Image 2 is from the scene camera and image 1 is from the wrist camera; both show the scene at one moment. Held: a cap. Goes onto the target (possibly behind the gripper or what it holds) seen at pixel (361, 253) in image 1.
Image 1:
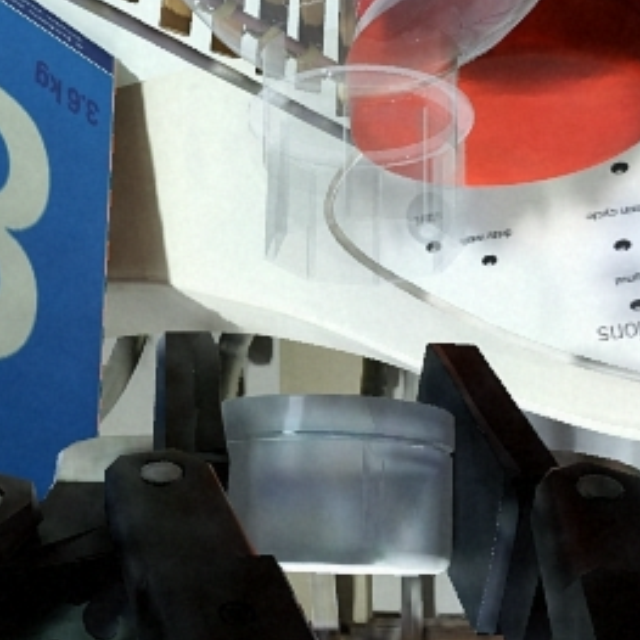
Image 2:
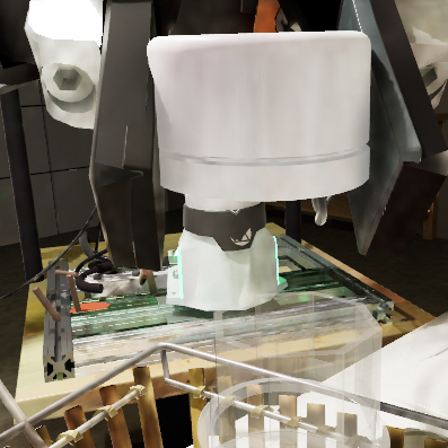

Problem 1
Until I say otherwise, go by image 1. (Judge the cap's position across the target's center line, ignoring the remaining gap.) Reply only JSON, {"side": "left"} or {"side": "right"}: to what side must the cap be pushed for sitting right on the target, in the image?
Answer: {"side": "right"}
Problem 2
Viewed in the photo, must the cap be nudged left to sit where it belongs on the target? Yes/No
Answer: No
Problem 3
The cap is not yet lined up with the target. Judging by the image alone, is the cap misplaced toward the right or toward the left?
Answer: Toward the left
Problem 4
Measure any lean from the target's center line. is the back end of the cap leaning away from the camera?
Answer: yes
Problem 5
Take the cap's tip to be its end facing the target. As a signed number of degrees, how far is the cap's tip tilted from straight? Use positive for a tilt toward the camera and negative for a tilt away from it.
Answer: +4°
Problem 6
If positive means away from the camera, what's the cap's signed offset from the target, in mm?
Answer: -2.7 mm
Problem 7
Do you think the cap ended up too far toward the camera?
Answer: Yes
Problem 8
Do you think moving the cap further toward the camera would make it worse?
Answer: Yes
